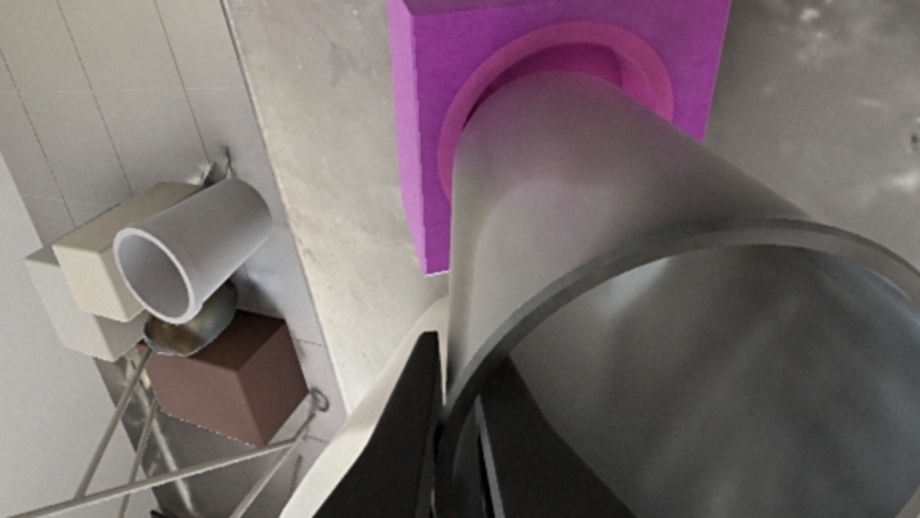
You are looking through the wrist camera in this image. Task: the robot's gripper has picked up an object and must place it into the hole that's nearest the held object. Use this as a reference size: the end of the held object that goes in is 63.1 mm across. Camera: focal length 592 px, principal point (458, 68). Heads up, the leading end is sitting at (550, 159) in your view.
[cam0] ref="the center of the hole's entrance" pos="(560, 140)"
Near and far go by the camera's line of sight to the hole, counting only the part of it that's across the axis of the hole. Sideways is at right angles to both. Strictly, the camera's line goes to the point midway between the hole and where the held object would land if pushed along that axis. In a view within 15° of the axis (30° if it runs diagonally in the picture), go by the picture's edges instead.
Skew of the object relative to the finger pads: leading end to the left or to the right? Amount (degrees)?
Left, 3 deg
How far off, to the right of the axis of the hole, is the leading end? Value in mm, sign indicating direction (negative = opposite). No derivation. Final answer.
-6
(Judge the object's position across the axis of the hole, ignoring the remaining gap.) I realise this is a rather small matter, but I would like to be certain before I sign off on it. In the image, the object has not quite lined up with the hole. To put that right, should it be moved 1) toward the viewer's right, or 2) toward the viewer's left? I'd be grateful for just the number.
1
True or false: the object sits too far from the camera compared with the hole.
False
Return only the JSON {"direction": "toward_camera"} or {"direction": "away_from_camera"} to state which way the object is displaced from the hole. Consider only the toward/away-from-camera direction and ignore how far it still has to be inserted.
{"direction": "toward_camera"}
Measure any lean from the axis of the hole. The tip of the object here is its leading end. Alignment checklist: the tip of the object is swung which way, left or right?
right
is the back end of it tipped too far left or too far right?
left
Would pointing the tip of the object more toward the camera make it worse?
No
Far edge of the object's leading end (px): (598, 225)
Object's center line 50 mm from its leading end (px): (603, 262)
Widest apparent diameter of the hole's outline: 213 px
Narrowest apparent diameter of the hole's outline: 164 px
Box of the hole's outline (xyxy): [458, 42, 655, 225]
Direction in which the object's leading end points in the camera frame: [-0.09, -0.31, 0.95]
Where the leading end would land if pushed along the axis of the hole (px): (538, 143)
